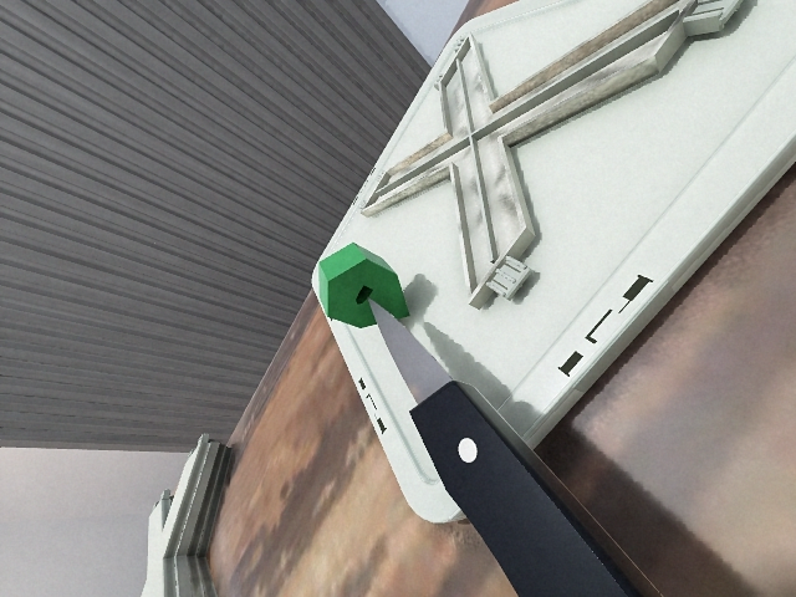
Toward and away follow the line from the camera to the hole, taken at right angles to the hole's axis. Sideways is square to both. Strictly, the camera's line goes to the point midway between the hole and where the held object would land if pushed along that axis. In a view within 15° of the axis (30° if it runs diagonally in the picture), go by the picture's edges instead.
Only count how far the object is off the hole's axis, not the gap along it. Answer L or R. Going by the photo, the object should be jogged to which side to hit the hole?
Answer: L
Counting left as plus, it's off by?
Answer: -1.6 mm
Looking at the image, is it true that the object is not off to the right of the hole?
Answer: No
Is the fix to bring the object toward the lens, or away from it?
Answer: Toward the lens, 1.9 mm.
